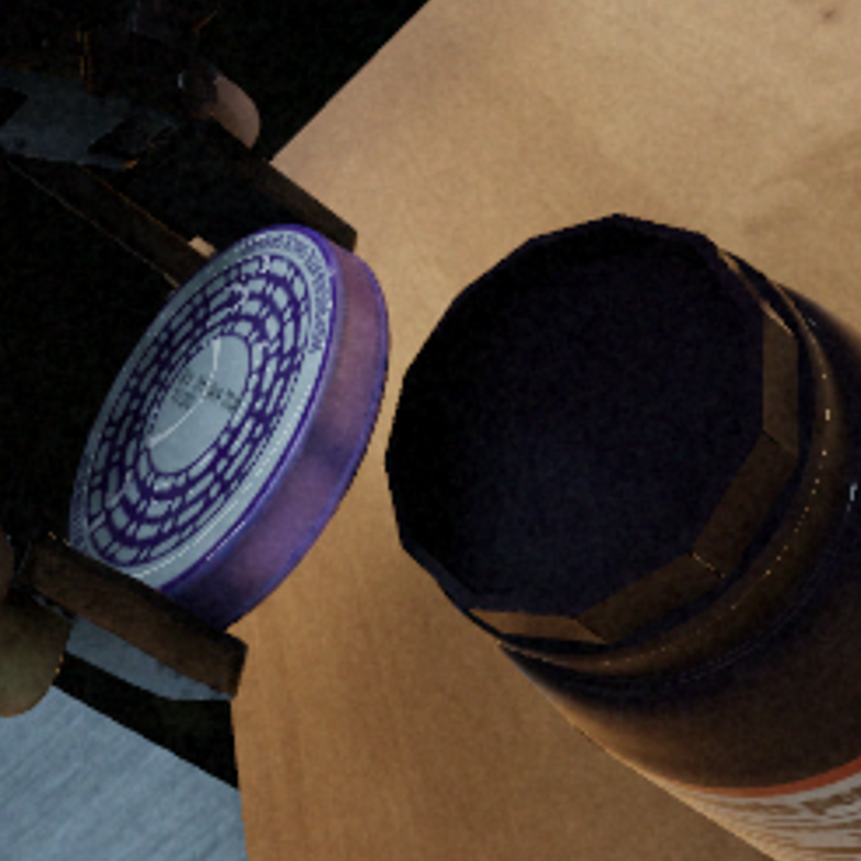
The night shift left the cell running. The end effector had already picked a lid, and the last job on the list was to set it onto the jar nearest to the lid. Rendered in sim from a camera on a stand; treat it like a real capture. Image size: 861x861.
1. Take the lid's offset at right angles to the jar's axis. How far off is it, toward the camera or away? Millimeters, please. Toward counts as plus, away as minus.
-31.6 mm
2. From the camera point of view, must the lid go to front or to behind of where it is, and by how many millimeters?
To front, 31.6 mm
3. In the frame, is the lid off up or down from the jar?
down
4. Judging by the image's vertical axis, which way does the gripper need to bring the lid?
Up
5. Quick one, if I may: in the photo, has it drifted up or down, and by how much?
Down, 30.2 mm
